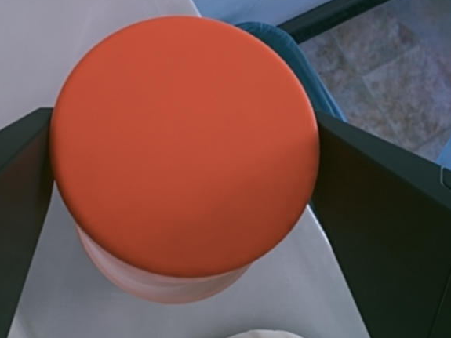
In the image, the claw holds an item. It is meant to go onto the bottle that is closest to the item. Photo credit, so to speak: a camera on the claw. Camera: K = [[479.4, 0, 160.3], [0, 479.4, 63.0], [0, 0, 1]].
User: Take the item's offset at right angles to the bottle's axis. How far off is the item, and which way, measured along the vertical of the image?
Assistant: 10 mm toward the top
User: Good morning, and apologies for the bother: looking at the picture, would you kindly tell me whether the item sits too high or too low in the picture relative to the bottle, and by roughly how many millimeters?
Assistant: Too high, by 10 mm
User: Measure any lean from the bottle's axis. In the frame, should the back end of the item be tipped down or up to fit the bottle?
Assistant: down
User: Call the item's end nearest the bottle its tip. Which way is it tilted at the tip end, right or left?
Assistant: right
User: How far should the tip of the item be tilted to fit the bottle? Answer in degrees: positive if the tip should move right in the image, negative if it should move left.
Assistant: -4°
